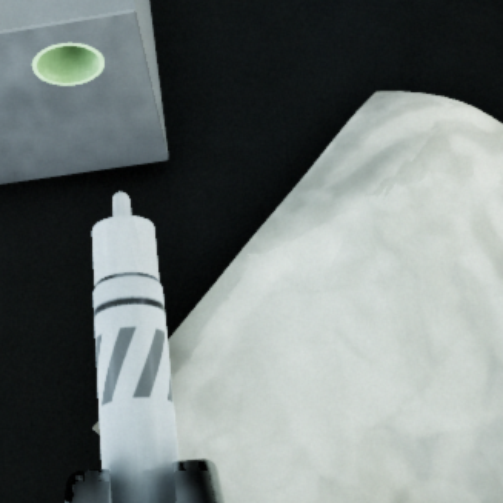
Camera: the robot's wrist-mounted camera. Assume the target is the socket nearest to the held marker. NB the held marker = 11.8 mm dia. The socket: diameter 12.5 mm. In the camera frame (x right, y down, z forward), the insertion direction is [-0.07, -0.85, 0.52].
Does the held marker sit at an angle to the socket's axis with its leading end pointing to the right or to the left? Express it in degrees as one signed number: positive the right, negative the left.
1

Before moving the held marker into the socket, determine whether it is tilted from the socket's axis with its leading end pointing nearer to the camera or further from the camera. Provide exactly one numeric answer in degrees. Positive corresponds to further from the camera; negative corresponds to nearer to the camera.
1

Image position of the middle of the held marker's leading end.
[120, 192]

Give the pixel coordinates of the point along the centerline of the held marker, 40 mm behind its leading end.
[137, 419]

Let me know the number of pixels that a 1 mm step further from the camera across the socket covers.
3.0

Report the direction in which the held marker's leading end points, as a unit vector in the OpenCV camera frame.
[-0.06, -0.84, 0.54]

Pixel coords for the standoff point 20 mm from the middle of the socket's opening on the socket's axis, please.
[73, 152]

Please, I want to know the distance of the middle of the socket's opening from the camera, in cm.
17.5 cm

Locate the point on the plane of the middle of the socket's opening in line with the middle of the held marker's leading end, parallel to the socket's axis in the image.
[109, 61]

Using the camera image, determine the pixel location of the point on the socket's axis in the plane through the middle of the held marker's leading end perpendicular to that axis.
[75, 196]

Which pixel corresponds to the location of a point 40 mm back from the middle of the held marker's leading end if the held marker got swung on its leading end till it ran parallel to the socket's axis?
[140, 420]
